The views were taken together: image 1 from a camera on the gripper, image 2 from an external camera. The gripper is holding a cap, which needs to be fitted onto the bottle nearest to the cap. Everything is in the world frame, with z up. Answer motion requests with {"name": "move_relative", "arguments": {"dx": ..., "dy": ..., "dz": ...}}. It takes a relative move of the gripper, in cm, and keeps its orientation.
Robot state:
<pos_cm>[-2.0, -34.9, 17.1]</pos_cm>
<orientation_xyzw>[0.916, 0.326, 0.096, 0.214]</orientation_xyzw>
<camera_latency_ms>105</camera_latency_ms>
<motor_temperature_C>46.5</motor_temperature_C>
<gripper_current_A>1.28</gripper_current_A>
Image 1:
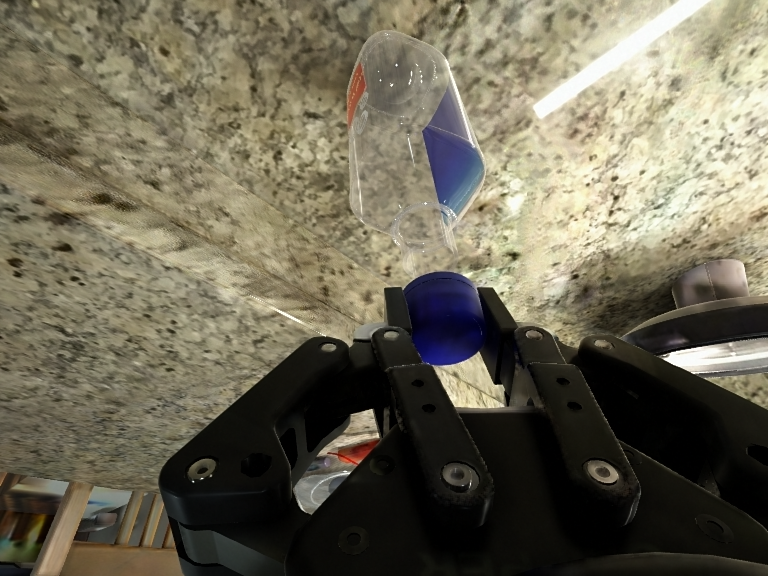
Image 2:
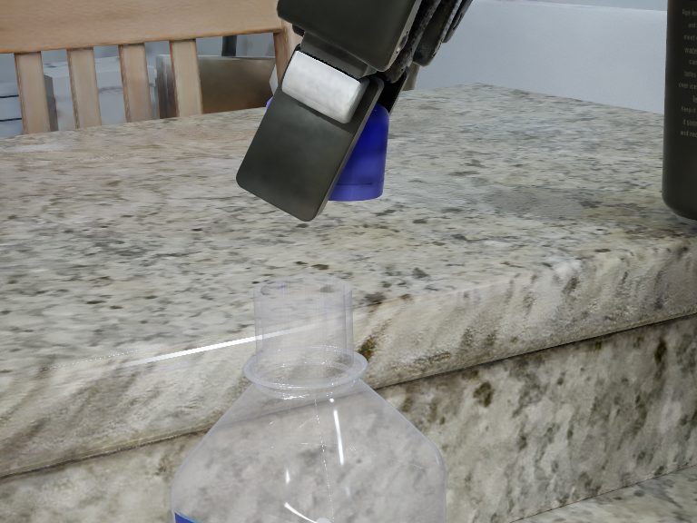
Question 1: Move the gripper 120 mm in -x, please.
{"name": "move_relative", "arguments": {"dx": -12.0, "dy": 0.0, "dz": 0.0}}
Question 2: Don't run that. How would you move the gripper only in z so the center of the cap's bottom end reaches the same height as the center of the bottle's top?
{"name": "move_relative", "arguments": {"dx": 0.0, "dy": 0.0, "dz": -2.6}}
